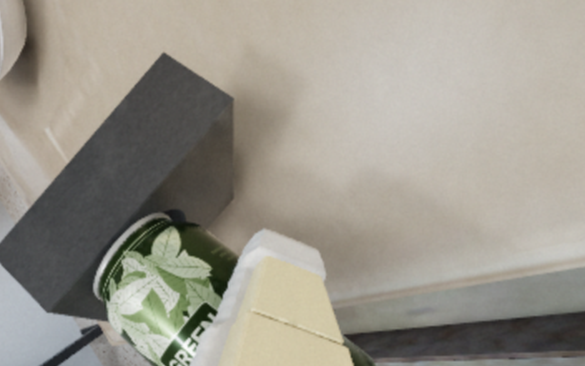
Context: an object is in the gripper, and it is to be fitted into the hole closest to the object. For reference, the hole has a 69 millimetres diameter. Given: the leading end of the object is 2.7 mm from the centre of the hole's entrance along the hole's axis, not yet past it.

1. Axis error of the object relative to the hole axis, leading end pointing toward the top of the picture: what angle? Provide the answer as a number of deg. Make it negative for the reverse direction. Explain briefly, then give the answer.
Leading end at [133, 257]
50 mm back along its center line: [207, 321]
If it were straight, that would be at [206, 322]
The difference has a component of 2.1 px toward the top of the picture
At about 2.1 px/mm, that's 2.1 / 2.1 = 1.0 mm
Its tail end leans asin(1.0 / 50) = 1° that way, so its leading end points toward the bottom of the picture
Answer: -1
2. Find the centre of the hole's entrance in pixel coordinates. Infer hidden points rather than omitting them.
[145, 259]
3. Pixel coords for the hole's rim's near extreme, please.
[126, 241]
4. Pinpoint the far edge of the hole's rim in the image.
[158, 272]
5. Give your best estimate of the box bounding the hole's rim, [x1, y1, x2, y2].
[99, 209, 185, 304]
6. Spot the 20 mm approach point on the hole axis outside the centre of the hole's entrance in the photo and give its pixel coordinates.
[170, 281]
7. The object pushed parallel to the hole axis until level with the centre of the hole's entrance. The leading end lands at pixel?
[129, 253]
